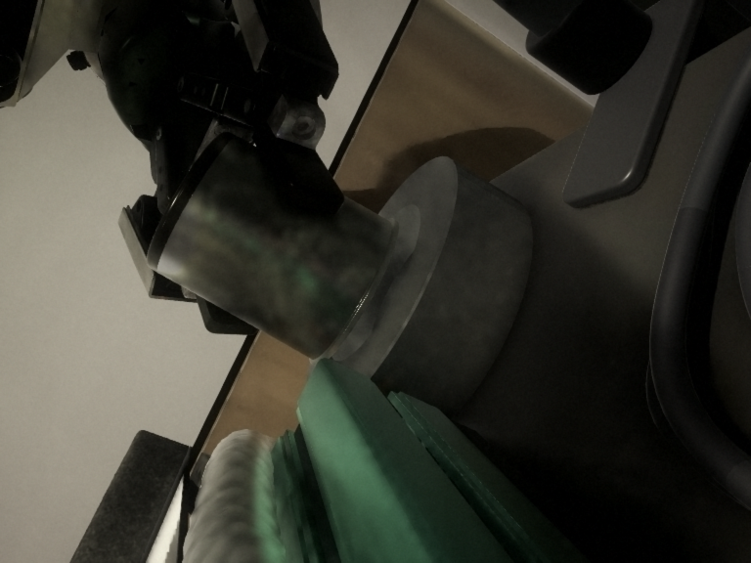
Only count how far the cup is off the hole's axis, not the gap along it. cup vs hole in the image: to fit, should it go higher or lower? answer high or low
high
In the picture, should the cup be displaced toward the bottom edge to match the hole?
No
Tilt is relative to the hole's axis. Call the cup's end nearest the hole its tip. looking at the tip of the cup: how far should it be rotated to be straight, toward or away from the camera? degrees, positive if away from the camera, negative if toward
+3°
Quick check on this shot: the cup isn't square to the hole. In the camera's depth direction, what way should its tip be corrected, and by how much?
Away from the camera, 3°
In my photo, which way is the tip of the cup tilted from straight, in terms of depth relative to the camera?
Toward the camera
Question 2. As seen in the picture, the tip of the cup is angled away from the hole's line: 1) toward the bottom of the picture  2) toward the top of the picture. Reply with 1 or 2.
1
